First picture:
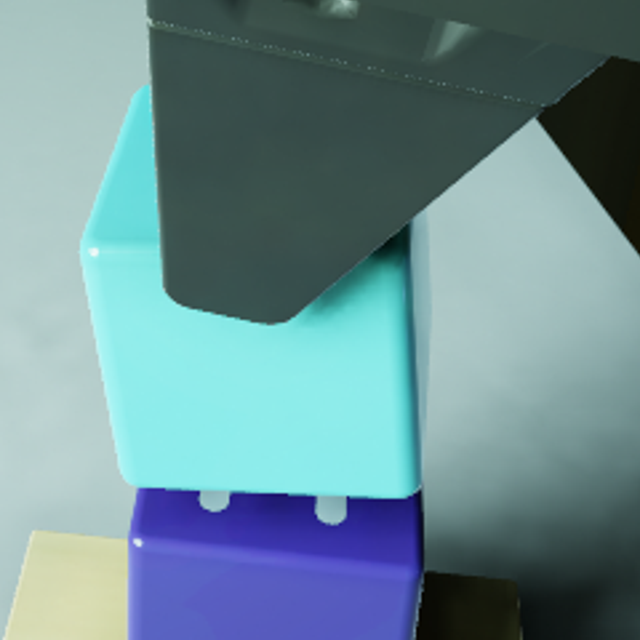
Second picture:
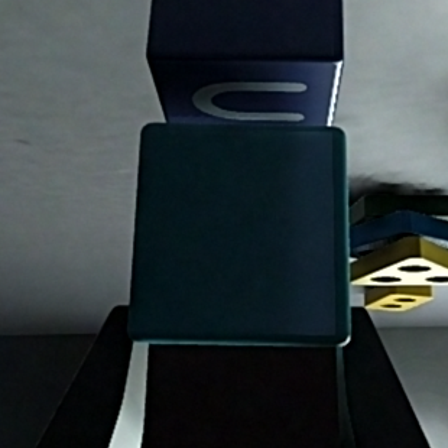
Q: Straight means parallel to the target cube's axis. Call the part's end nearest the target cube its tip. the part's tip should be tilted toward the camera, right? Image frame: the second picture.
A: no
